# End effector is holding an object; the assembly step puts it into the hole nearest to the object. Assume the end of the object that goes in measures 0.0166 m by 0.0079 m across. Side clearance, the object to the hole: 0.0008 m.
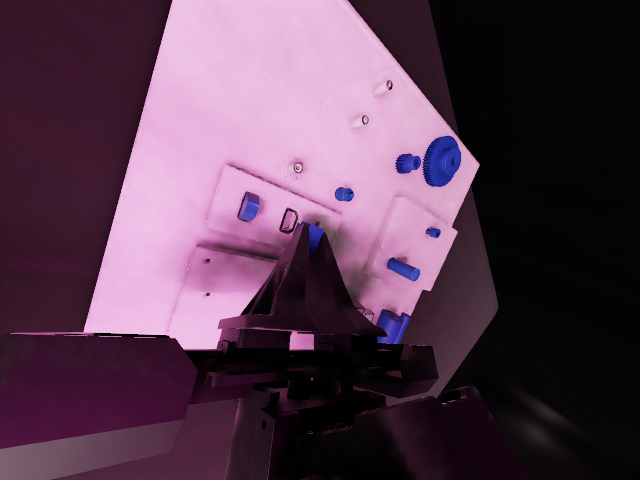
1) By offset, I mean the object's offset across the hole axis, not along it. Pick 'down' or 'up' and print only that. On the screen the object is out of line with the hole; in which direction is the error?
down

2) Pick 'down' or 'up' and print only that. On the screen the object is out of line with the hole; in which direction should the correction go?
up

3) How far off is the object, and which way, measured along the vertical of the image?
6.5 mm toward the bottom
